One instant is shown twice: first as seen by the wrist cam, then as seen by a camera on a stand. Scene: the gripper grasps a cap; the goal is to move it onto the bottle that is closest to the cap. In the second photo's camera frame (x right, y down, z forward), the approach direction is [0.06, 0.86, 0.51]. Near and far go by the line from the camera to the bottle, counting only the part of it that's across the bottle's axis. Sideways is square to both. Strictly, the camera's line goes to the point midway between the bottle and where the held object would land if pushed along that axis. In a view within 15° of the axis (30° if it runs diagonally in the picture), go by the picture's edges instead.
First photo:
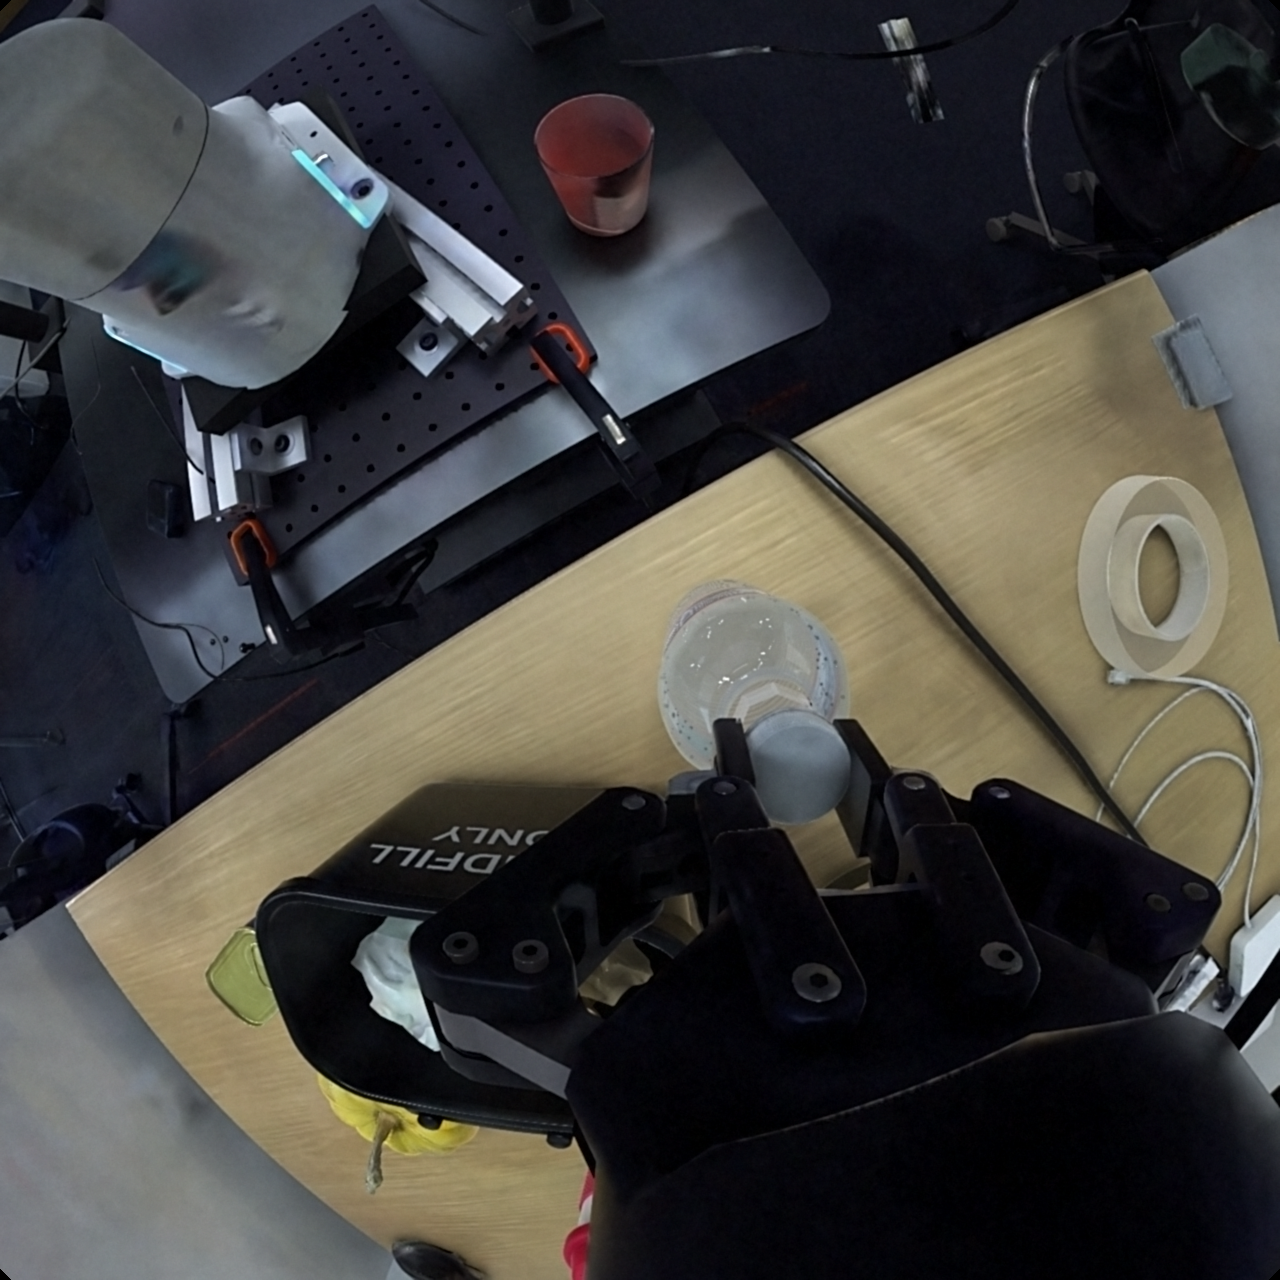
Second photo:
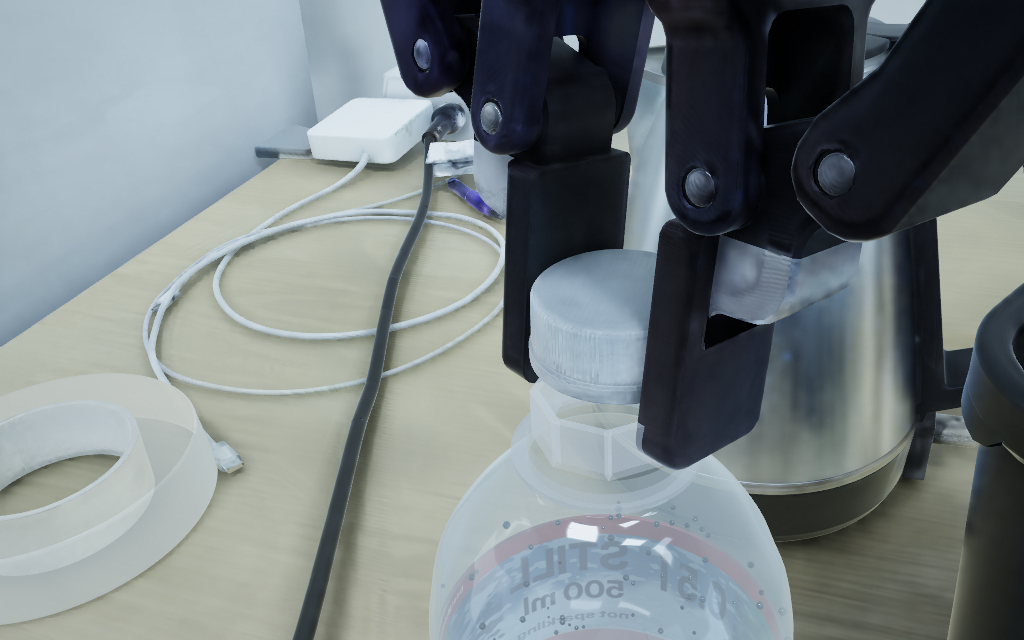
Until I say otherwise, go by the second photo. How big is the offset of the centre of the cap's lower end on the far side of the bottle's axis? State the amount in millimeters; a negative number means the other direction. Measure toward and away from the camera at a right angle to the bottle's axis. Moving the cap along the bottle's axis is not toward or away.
+7.3
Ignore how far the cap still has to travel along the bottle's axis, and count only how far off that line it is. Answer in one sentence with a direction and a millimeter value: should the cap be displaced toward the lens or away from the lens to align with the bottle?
It should be displaced 7.3 mm toward the lens.
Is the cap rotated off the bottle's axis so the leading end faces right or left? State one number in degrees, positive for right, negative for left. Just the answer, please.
0
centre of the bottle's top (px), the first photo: (776, 732)
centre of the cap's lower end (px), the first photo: (789, 759)
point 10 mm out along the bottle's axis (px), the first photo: (783, 744)
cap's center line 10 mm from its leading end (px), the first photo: (797, 772)
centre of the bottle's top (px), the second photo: (605, 389)
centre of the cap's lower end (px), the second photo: (619, 352)
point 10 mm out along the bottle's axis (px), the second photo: (604, 334)
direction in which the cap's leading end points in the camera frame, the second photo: [0.07, 0.86, 0.51]
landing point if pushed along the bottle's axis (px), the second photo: (619, 363)
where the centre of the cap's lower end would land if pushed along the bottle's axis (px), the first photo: (788, 757)
